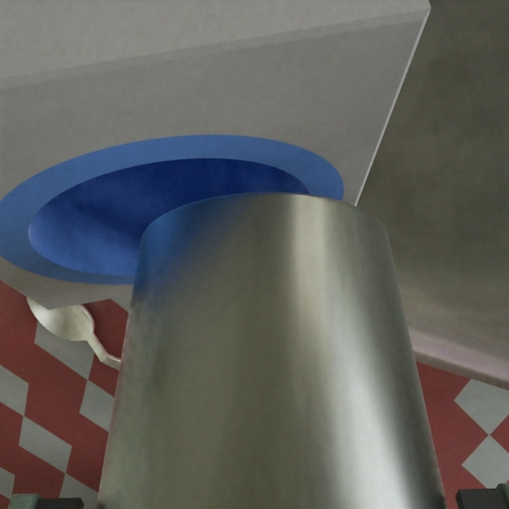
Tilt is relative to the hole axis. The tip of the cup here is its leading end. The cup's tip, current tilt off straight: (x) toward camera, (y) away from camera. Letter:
y

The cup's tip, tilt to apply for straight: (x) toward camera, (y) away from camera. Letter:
x

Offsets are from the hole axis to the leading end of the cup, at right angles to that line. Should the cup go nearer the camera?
No

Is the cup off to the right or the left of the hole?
It's off to the right.

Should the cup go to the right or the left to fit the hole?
It should go to the left.

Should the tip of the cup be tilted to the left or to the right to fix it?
The tip should be tilted to the left.
